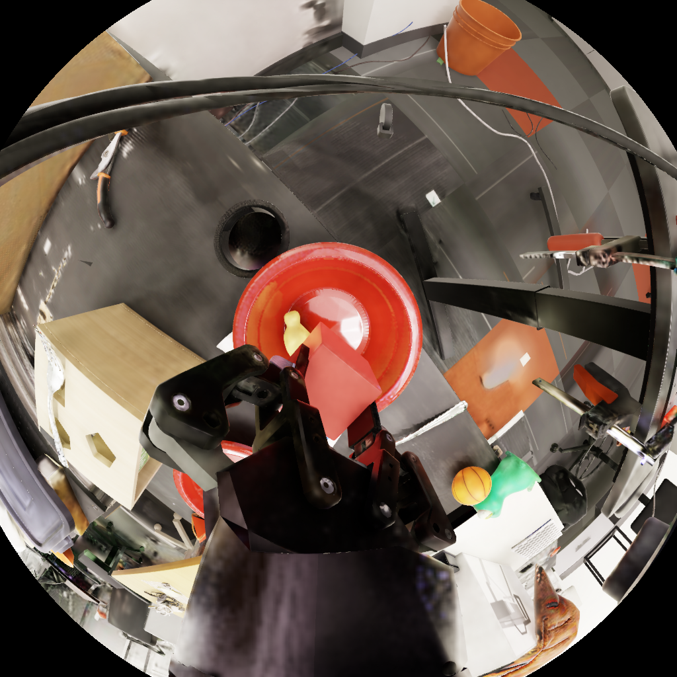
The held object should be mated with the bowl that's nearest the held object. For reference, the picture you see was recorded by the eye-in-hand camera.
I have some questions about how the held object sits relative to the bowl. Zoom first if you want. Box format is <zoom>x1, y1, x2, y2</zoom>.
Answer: <zoom>170, 160, 490, 480</zoom>
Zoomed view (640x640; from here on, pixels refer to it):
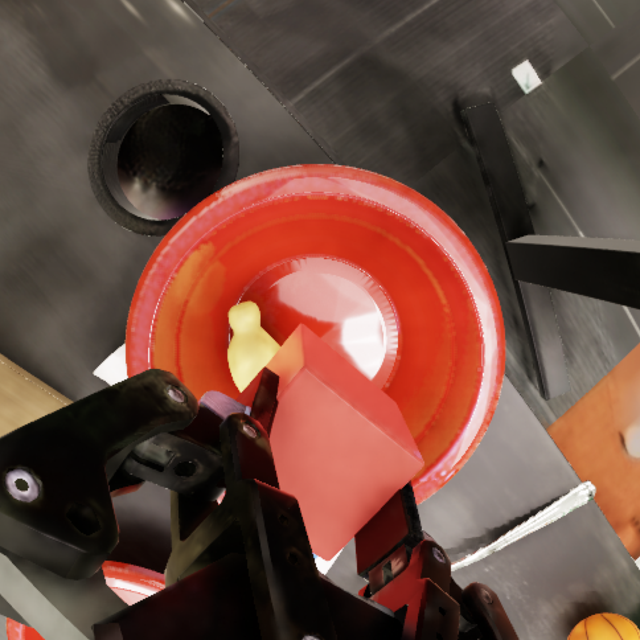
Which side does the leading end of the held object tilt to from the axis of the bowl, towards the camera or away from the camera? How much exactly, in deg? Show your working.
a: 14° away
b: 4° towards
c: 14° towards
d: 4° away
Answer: If it were straight, the held object would be seen about 20° from end-on
It's seen about 24° from end-on
Its rear end leans 24 - 20 = 4° away from the camera, so its leading end points towards the camera
Final answer: b
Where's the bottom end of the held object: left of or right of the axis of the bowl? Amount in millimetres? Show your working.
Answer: Leading end at (310, 409), bowl at (316, 369)
Gap along the axis ≈ 37.0 mm
Pushed straight in, it lands at (309, 381)
Its miss has a component of 8.0 px left
Scale that way ≈ 2.27 px/mm
Offset = 8.0 / 2.27 = 3.5 mm
Final answer: left, 3.5 mm
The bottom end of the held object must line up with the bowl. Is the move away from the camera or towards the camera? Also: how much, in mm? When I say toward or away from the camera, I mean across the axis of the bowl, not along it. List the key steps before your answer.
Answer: Leading end at (310, 409), bowl at (316, 369)
Gap along the axis ≈ 37.0 mm
Pushed straight in, it lands at (309, 381)
Its miss has a component of 11.0 px away from the camera
Scale that way ≈ 2.18 px/mm
Offset = 11.0 / 2.18 = 5.0 mm
Final answer: towards, 5.0 mm
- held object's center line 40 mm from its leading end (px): (313, 463)
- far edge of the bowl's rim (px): (328, 515)
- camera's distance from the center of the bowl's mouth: 23.4 cm
